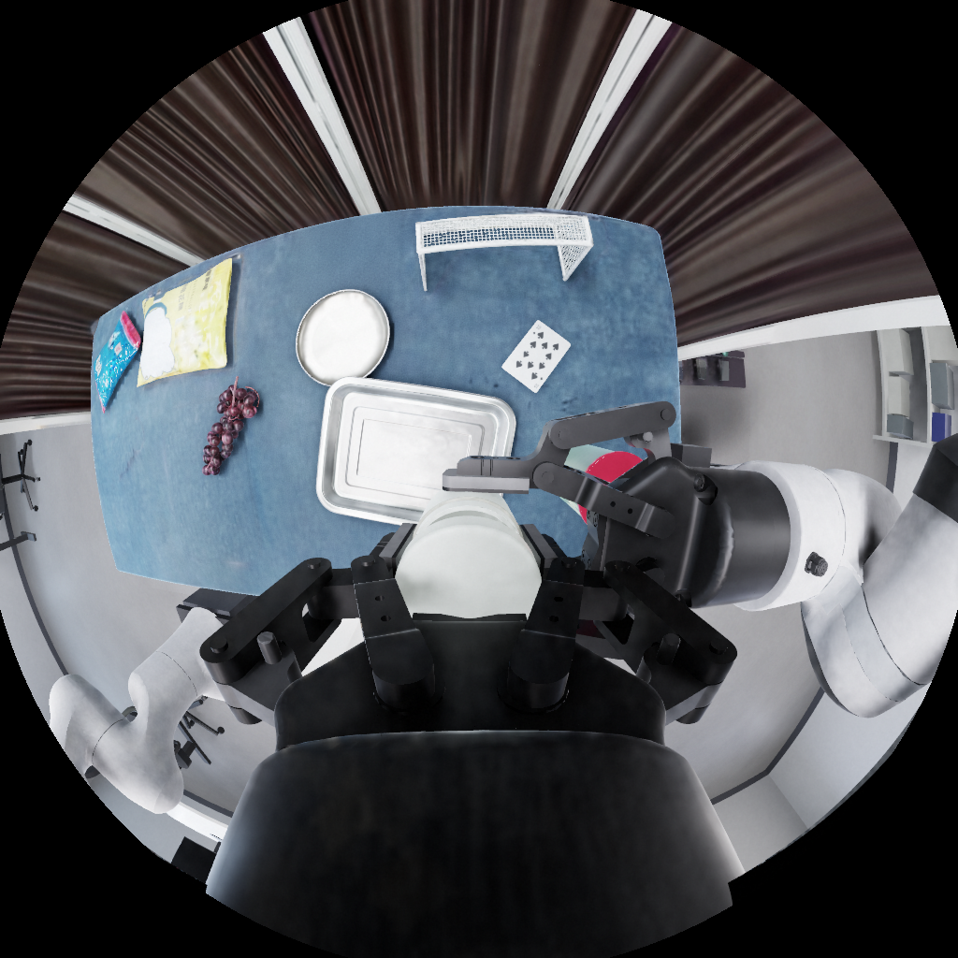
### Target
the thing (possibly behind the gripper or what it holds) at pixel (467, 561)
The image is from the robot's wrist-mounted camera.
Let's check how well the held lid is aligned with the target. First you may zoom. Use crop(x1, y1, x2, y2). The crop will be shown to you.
crop(310, 400, 560, 650)
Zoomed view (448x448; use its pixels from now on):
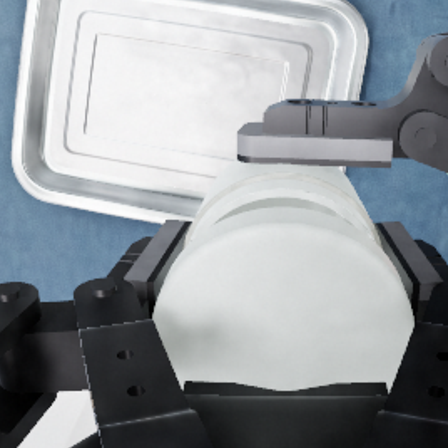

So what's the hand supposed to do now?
Swing the held lid's tail end 3 degrees to the near side, pivoting on its leading end. Move the held lid 5.7 mm to the near side. Then push it straight on.
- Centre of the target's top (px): [282, 289]
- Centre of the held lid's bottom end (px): [283, 323]
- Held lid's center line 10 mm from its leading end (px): [283, 348]
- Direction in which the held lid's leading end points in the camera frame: [-0.03, -0.22, 0.97]
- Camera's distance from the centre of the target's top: 13.4 cm
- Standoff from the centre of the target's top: 5.4 mm
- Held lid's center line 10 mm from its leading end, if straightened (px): [283, 346]
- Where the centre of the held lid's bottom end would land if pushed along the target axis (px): [283, 312]
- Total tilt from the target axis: 3 degrees
